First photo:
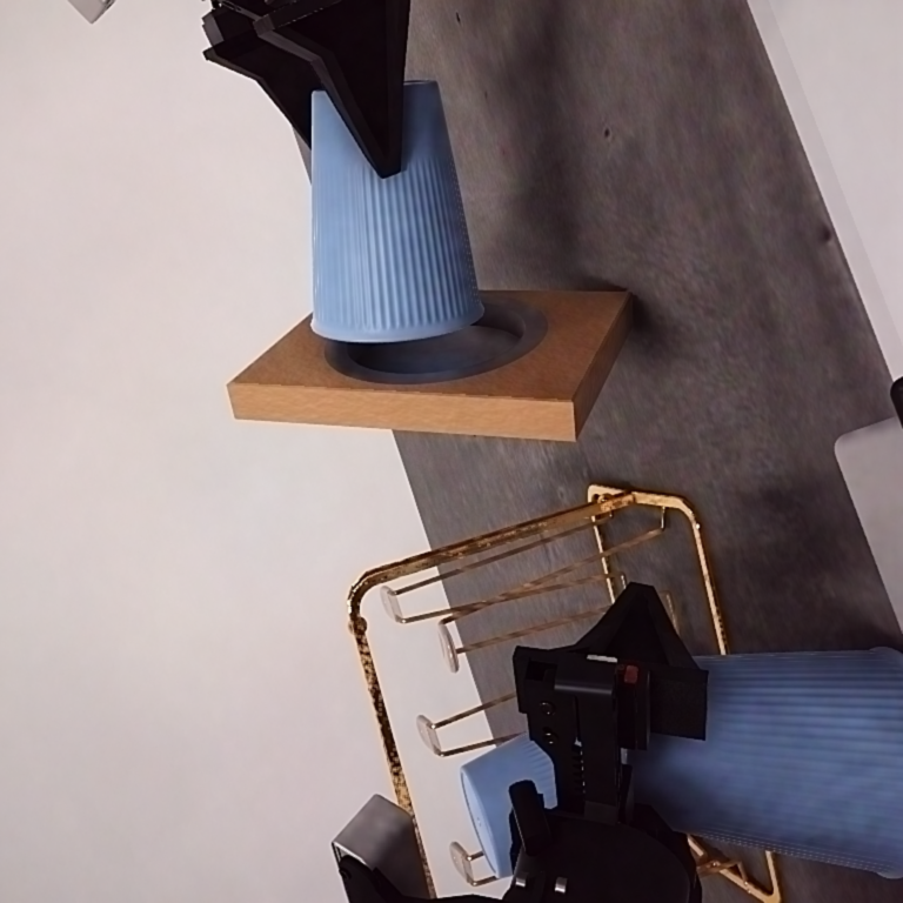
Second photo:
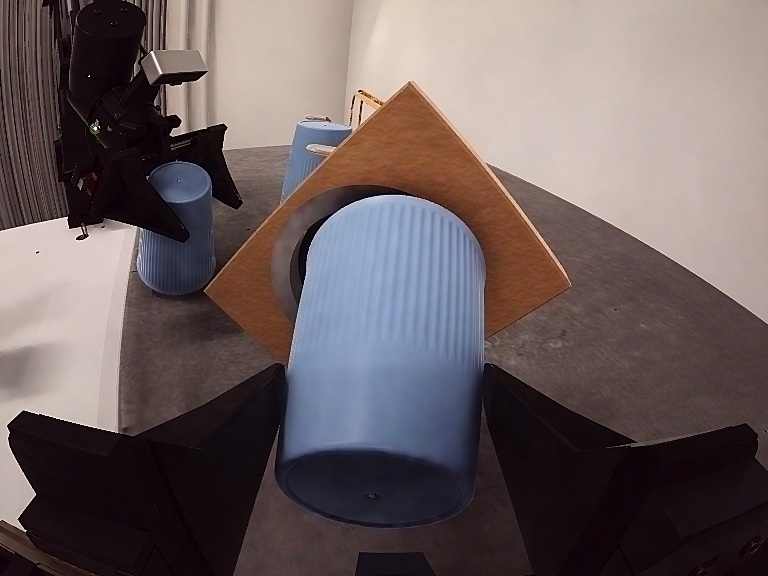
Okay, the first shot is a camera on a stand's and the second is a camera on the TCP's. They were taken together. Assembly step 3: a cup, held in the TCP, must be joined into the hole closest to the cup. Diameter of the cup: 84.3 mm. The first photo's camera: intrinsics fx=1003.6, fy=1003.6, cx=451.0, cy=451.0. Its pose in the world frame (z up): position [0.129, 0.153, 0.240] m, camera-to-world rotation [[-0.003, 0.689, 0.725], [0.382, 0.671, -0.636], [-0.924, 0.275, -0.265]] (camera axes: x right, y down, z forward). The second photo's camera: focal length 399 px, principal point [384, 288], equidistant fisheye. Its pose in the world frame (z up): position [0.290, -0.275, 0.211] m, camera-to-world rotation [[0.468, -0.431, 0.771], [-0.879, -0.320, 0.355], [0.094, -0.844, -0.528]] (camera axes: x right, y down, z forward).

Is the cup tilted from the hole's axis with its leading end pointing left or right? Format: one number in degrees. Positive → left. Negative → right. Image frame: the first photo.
3

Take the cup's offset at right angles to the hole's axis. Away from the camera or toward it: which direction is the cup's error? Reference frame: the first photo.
Away from the camera.

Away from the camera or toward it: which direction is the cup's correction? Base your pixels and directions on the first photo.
Toward the camera.

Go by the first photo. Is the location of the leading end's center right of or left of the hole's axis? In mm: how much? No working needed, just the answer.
Left, 16.8 mm

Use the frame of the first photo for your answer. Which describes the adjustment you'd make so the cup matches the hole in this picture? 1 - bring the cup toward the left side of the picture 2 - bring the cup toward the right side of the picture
2

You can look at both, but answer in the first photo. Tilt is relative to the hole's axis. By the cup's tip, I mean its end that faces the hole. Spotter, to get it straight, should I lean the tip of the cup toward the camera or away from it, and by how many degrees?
Away from the camera, 6°

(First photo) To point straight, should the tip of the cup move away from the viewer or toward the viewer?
away
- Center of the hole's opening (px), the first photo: [435, 334]
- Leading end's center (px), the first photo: [397, 318]
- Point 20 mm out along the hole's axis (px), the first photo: [430, 296]
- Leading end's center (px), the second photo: [395, 277]
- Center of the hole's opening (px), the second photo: [370, 289]
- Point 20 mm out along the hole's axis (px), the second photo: [362, 311]
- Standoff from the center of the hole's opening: 8.1 mm
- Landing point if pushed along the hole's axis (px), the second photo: [397, 269]
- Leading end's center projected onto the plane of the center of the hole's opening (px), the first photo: [400, 333]

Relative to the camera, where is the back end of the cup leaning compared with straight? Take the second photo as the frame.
Away from the camera
